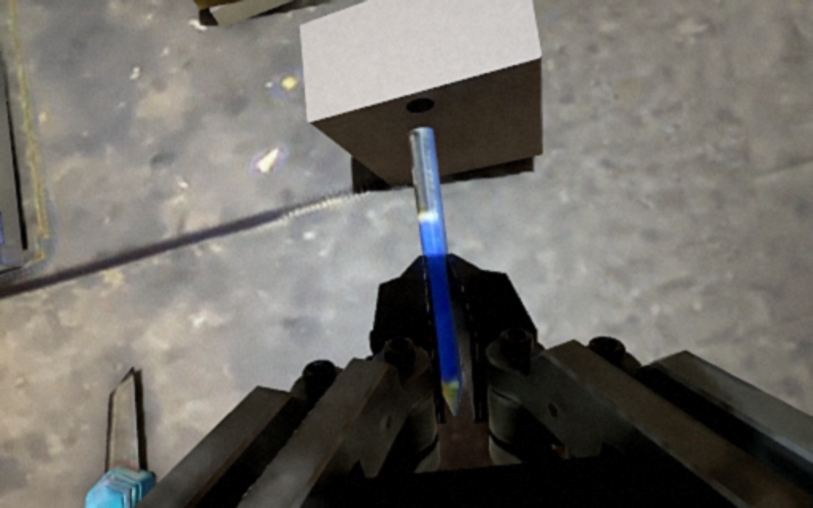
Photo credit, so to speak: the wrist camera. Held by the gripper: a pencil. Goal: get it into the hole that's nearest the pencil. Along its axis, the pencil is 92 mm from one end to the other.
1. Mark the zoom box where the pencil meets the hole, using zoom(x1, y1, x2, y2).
zoom(340, 50, 510, 220)
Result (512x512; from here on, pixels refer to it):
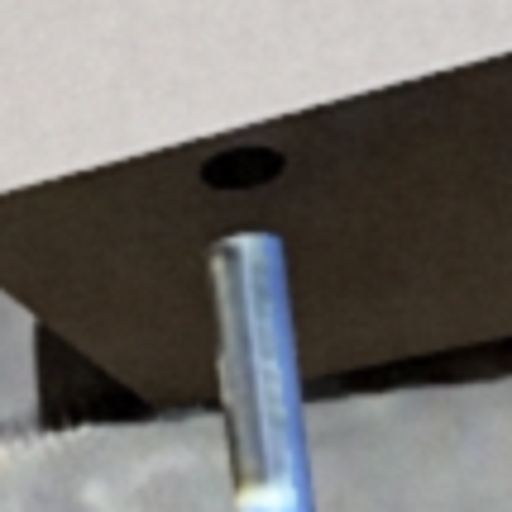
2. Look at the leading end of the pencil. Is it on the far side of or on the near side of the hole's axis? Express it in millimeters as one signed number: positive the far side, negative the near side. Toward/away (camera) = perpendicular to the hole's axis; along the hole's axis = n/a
3.5
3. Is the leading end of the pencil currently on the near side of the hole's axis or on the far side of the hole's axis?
Far side
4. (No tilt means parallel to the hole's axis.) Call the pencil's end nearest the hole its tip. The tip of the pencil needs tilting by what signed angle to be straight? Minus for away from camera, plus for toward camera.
-9.0°
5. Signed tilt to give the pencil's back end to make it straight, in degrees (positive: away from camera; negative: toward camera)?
-9.0°
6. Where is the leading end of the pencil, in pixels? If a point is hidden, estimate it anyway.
(243, 246)
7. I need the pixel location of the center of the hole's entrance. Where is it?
(241, 168)
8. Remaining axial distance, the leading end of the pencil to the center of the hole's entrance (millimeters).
7.0 mm
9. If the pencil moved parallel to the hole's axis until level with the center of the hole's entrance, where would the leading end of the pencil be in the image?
(235, 186)
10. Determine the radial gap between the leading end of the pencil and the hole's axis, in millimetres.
3.6 mm
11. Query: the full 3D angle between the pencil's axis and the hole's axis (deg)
9.0°
